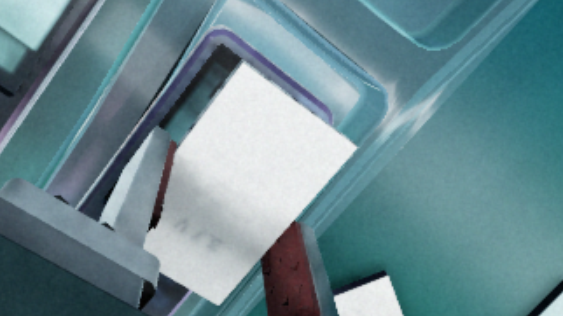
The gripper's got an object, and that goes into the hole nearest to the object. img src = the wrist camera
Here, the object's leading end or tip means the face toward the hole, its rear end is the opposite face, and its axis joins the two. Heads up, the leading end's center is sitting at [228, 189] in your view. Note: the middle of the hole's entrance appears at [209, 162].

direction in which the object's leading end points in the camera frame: [-0.06, -0.36, 0.93]
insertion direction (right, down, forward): [-0.05, -0.32, 0.95]
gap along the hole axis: 21.6 mm
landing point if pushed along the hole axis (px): [225, 164]
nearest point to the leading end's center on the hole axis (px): [211, 187]
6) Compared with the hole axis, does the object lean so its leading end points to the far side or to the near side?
near side
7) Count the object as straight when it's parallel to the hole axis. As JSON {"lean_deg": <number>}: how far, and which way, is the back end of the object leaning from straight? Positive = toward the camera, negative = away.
{"lean_deg": -3}
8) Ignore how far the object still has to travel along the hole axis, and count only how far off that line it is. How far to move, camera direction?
1.3 mm toward the camera.
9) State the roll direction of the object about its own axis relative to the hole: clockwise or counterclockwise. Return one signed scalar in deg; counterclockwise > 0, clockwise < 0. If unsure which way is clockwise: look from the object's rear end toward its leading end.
1
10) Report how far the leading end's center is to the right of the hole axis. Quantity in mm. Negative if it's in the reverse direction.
5.1
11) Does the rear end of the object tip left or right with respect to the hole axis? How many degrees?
0°
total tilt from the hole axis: 3°
